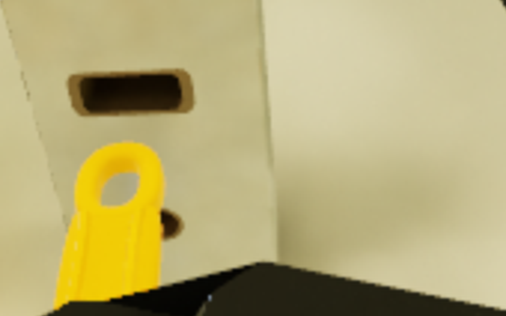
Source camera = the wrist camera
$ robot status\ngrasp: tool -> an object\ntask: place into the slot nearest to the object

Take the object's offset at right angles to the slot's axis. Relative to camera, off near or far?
Near
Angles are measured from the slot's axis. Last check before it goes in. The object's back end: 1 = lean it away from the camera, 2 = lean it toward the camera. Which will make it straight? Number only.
1
